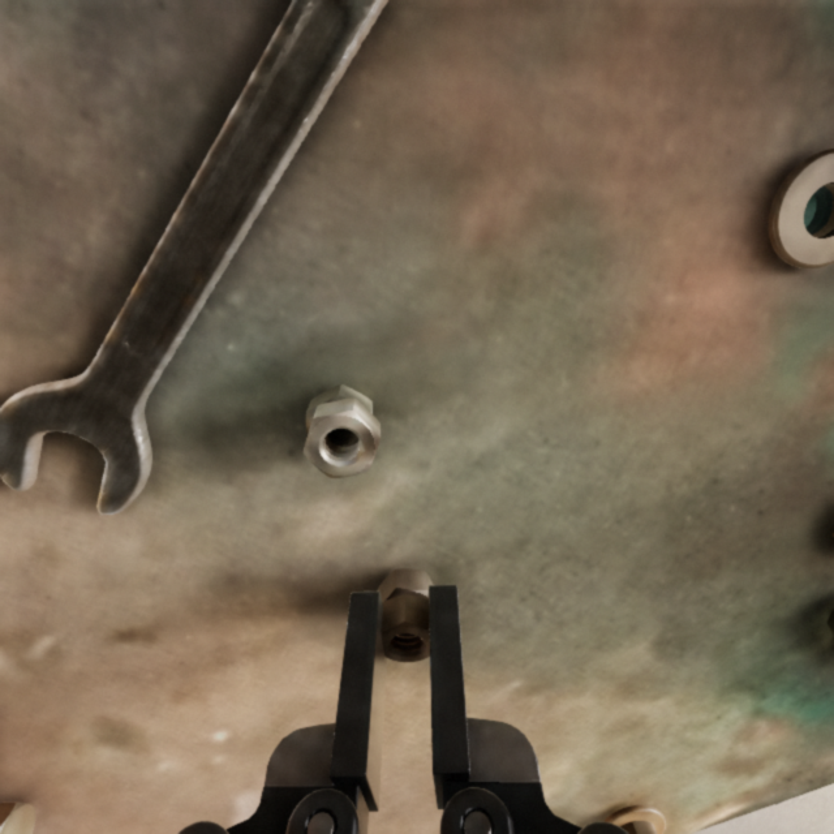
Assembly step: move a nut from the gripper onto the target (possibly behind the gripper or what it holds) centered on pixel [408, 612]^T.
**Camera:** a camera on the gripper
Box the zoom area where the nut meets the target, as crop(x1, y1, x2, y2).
crop(330, 560, 470, 700)
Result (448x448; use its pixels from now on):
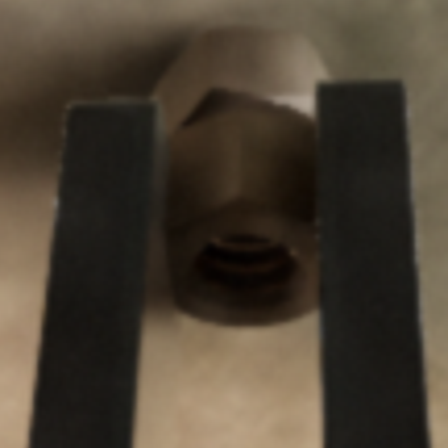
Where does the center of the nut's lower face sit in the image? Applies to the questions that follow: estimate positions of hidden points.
[247, 170]
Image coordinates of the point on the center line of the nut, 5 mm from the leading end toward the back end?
[246, 227]
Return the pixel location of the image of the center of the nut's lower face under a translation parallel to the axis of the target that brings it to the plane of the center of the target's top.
[245, 136]
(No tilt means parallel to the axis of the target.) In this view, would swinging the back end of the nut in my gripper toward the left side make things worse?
Yes
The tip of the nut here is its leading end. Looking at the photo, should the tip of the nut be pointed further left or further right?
It should be pointed further left.
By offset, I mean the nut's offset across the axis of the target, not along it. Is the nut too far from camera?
No
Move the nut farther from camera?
Yes
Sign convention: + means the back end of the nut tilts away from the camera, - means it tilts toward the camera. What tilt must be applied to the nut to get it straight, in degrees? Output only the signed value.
-10.9
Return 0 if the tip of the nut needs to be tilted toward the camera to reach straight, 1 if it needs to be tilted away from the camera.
1
